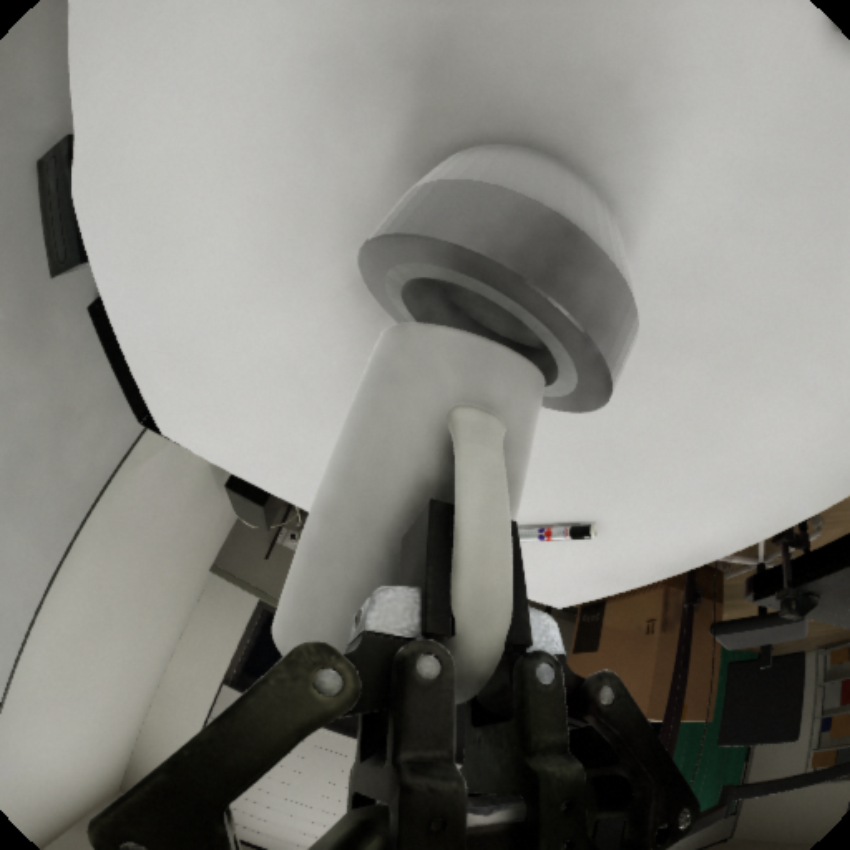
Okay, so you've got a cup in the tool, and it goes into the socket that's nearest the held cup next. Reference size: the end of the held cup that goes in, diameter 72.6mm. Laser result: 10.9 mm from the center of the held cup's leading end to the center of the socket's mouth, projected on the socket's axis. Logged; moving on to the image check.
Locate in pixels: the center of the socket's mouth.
(476, 337)
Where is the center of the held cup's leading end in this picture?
(462, 360)
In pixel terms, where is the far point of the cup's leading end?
(451, 378)
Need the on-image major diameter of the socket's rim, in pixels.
180 px
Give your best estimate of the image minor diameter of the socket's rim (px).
64 px
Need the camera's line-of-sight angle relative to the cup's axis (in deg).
73.5 degrees
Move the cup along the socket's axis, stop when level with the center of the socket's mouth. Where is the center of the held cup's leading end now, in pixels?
(475, 339)
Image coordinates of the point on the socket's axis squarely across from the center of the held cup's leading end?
(463, 358)
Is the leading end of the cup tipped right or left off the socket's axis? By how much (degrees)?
Left, 13.9 degrees
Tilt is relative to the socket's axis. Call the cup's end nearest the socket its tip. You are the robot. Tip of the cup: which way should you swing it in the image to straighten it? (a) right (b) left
a
